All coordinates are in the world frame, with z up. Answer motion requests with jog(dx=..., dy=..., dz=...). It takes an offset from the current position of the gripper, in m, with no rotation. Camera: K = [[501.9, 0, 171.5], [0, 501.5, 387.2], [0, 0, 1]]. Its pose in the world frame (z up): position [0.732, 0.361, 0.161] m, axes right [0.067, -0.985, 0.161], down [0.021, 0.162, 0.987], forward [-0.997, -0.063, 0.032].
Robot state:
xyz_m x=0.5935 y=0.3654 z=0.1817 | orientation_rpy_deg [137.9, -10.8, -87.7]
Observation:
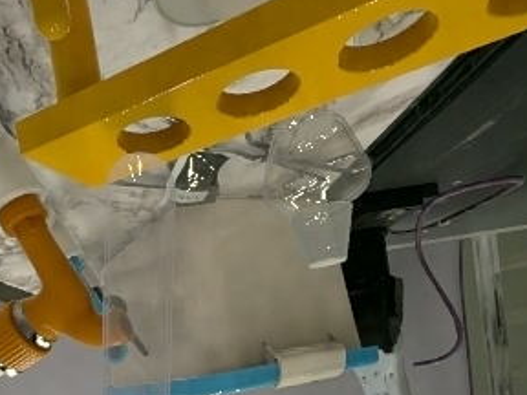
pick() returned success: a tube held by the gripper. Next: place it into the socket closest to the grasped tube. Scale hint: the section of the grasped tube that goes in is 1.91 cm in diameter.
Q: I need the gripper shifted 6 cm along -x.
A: jog(dx=-0.0600, dy=0.0000, dz=0.0000)

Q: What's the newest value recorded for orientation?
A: [137.9, -10.8, -87.7]

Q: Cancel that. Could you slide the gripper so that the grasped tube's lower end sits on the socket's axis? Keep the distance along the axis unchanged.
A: jog(dx=-0.0066, dy=-0.0049, dz=0.0000)
